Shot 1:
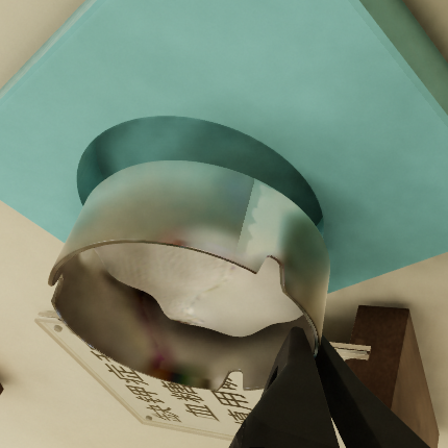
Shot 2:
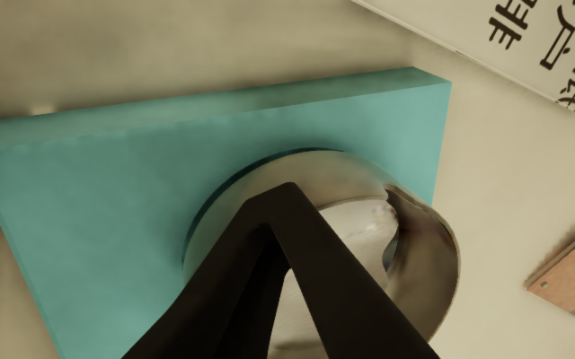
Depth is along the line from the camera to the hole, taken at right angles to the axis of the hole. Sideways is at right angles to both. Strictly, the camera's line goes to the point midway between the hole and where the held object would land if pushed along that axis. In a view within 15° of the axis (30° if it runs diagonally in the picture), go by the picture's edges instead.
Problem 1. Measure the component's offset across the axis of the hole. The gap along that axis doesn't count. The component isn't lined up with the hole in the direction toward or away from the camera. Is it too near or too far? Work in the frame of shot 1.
Too far
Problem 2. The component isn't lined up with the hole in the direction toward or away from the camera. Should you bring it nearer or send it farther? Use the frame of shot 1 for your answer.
Nearer
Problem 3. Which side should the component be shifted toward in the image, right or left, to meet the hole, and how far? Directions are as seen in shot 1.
Left, 5.8 mm
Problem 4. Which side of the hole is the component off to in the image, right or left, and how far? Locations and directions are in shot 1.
Right, 5.8 mm
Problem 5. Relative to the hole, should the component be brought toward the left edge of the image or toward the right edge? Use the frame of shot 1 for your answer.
It should be brought toward the left edge.
